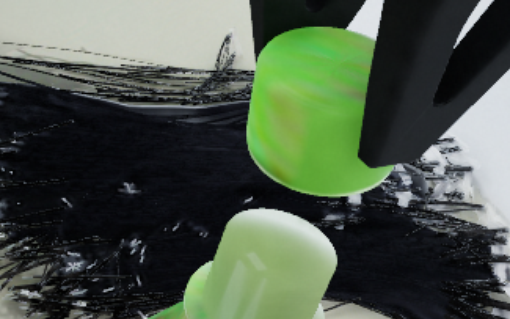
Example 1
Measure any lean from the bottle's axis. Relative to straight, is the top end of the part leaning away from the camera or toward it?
It leans 12 degrees toward the camera.
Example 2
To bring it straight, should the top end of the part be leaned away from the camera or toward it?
Lean it 12 degrees away from the camera.
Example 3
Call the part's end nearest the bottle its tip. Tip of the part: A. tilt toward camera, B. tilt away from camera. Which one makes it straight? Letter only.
A
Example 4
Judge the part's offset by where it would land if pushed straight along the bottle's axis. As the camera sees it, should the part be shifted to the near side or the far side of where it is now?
the near side
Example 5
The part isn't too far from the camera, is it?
Yes, it is.
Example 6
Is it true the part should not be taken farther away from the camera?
Yes
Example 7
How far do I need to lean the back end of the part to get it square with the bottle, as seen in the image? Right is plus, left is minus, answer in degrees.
9°
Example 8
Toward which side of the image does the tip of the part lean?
Right
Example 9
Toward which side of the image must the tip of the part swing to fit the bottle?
Left
